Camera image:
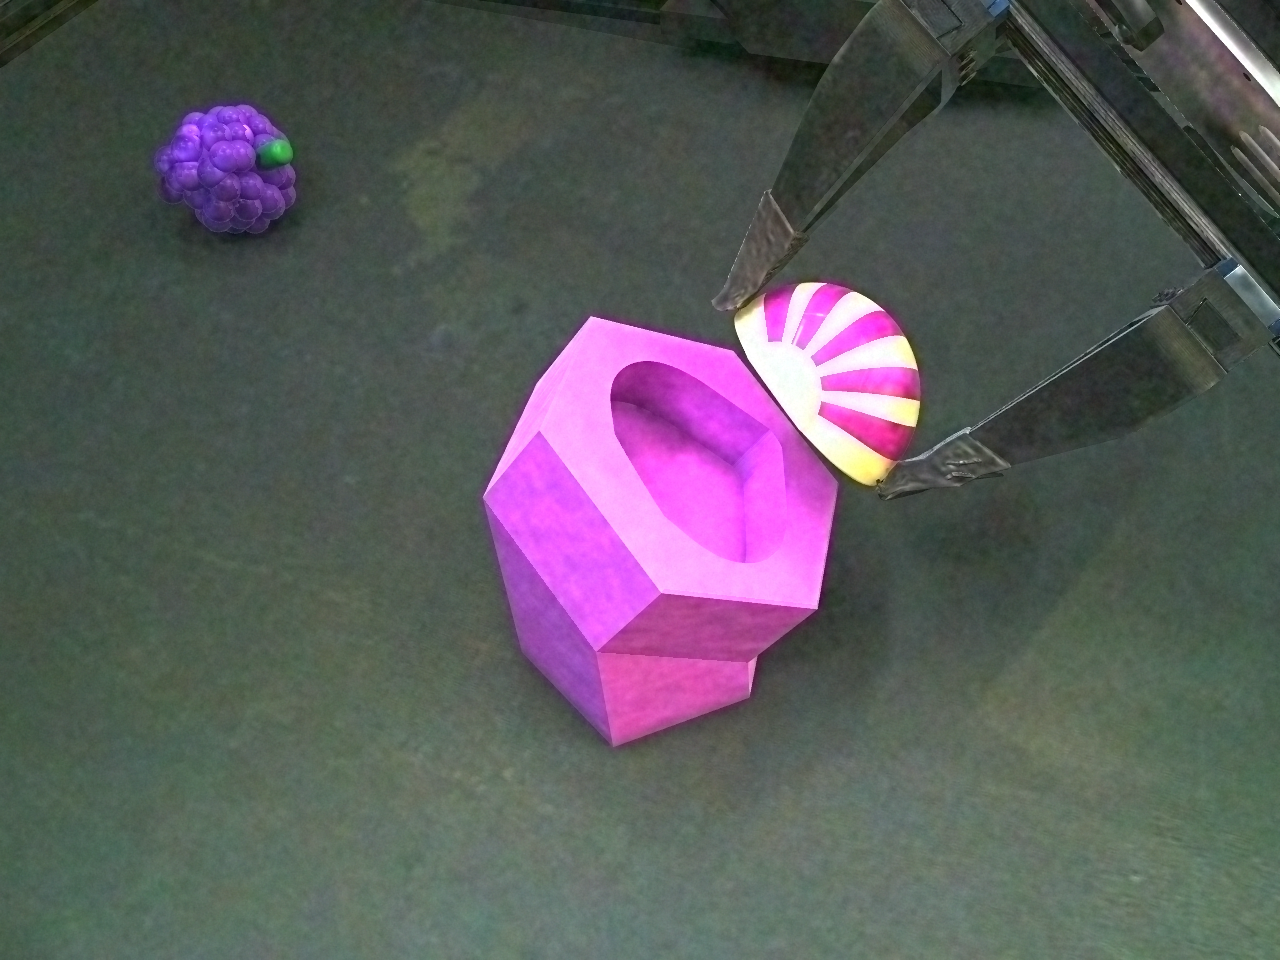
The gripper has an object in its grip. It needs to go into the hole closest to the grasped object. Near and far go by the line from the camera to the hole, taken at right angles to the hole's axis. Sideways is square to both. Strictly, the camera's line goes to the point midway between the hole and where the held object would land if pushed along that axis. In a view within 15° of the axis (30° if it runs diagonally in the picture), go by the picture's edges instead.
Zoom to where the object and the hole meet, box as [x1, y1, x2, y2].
[440, 200, 910, 670]
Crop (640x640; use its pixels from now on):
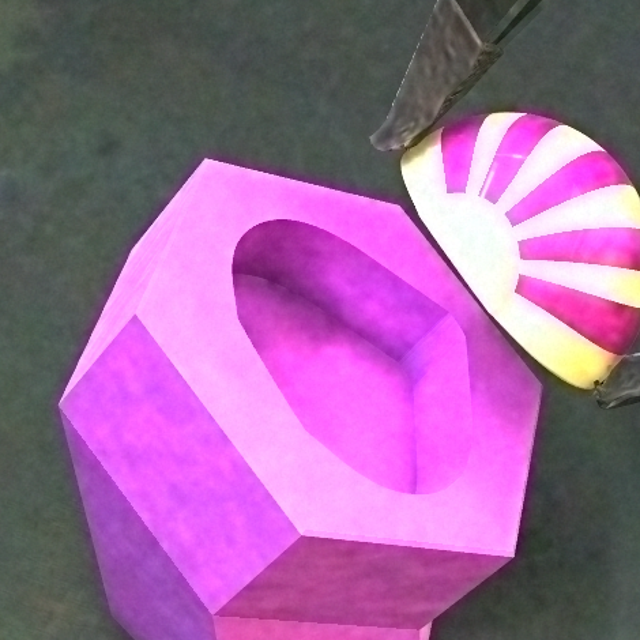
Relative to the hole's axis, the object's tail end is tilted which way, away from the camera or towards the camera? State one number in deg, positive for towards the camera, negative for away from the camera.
-16
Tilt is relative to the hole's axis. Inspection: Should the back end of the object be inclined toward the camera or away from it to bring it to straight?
The back end should be inclined 16° toward the camera.
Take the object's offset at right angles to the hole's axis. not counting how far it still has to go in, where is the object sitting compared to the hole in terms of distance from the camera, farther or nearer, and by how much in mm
farther, 18 mm
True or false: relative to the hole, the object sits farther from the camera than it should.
True
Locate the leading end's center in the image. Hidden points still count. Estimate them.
[496, 273]
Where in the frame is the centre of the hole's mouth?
[357, 351]
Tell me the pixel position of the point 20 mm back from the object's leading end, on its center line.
[577, 203]
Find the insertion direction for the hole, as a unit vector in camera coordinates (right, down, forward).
[-0.53, 0.54, 0.65]
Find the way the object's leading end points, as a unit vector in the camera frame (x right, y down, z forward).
[-0.68, 0.61, 0.41]
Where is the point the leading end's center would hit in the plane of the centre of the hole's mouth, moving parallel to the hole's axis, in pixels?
[427, 339]
